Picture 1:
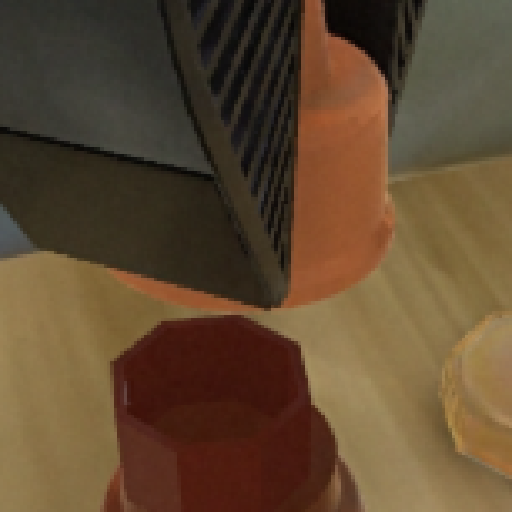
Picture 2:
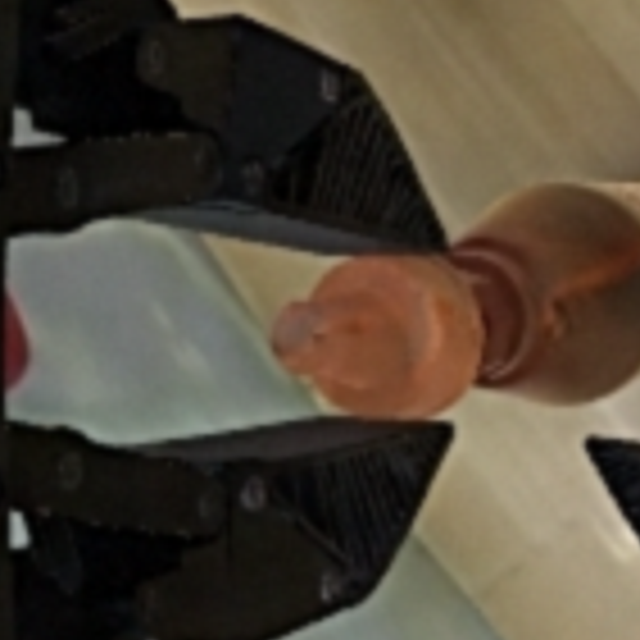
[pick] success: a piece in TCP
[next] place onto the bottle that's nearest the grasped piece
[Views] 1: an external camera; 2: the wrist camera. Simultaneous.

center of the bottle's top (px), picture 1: (208, 379)
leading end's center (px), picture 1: (240, 229)
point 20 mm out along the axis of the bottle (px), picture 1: (201, 245)
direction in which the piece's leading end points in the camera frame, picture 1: [0.03, 0.75, 0.66]
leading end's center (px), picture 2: (407, 335)
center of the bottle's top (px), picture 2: (436, 331)
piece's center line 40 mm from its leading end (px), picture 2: (298, 336)
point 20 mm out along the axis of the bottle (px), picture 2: (394, 343)
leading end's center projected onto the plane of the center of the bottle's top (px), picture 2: (453, 324)
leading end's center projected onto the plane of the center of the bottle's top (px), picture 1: (244, 379)

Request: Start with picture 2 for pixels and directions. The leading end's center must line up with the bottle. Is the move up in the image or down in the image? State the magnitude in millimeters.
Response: down, 0.7 mm

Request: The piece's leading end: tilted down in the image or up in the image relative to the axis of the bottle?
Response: down

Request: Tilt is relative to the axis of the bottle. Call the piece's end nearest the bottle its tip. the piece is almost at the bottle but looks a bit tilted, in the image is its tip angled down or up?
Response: its tip is angled down.

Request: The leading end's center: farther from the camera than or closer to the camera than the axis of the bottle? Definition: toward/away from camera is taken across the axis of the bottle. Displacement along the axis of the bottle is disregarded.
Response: closer

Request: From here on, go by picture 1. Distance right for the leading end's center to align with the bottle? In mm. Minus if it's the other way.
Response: -4.2

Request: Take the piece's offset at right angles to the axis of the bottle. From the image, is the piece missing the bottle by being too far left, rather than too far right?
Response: No
